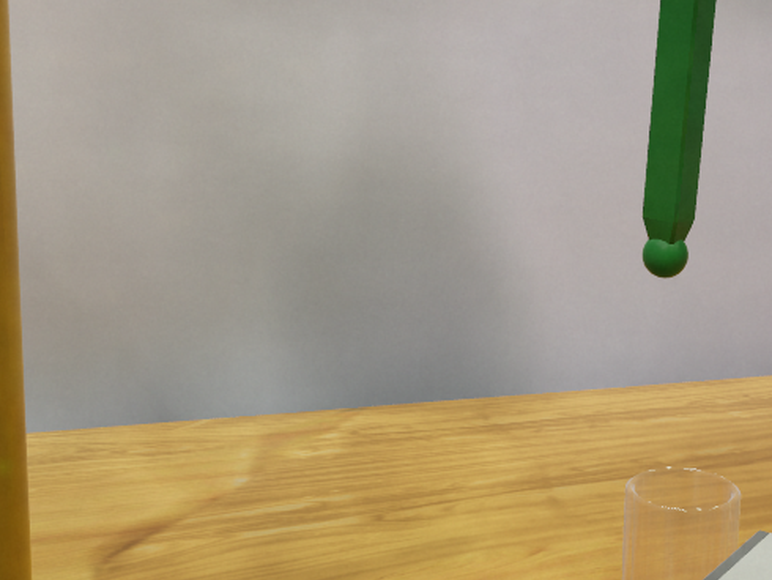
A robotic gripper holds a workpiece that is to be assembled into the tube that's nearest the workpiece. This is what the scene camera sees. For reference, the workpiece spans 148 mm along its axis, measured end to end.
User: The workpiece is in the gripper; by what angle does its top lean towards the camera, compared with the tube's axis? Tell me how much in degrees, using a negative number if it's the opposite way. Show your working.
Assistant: Lower end at [663, 277]
20 mm back along its center line: [681, 71]
If it were straight, that would be at [672, 72]
The difference has a component of 3.0 px towards the camera
At about 1.42 px/mm, that's 3.0 / 1.42 = 2.1 mm
Its top leans asin(2.1 / 20) = 6° that way, so its lower end points away from the camera
Answer: 6

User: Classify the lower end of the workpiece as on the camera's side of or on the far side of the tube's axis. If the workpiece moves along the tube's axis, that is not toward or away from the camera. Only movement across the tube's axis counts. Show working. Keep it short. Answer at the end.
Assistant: Lower end at [663, 277], tube at [683, 487]
Gap along the axis ≈ 23.6 mm
Pushed straight in, it lands at [652, 505]
Its miss has a component of 20.6 px towards the camera
Scale that way ≈ 3.76 px/mm
Offset = 20.6 / 3.76 = 5.5 mm
Answer: Camera's side

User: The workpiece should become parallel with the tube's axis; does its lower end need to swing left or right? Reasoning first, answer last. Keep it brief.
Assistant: Lower end at [663, 277]
20 mm back along its center line: [681, 71]
If it were straight, that would be at [672, 72]
The difference has a component of 9.5 px right
At about 10.49 px/mm, that's 9.5 / 10.49 = 0.9 mm
Its top leans asin(0.9 / 20) = 3° that way, so its lower end points left
Answer: Right
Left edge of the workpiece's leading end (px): [641, 275]
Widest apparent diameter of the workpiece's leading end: 43 px
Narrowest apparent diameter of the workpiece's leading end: 10 px
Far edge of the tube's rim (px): [683, 469]
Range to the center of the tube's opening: 9.0 cm
